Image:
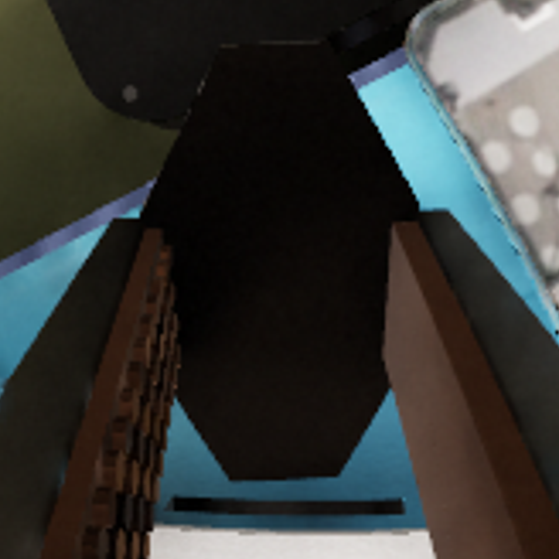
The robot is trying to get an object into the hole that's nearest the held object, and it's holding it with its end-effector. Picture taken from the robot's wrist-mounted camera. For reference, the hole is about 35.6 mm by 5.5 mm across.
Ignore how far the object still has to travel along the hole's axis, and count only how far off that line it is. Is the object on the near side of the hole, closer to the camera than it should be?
No

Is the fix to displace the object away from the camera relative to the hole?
No

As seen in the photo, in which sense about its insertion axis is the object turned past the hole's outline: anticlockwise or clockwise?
anticlockwise

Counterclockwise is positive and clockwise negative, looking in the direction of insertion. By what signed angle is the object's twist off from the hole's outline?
+9°

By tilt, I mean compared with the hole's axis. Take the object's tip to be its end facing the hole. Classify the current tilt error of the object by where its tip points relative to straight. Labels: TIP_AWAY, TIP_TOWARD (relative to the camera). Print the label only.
TIP_AWAY

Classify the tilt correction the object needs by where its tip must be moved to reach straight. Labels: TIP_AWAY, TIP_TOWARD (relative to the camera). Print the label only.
TIP_TOWARD

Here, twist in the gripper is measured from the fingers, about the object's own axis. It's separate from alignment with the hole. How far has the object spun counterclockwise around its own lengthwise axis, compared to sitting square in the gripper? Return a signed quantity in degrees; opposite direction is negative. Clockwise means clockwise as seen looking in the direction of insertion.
+1
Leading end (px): [284, 476]
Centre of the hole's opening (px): [284, 507]
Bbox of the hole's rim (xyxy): [163, 495, 405, 514]
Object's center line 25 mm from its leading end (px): [283, 341]
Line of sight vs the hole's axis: 64 degrees
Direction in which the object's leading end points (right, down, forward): [0.05, 0.96, 0.28]
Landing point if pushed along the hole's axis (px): [285, 502]
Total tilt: 21 degrees
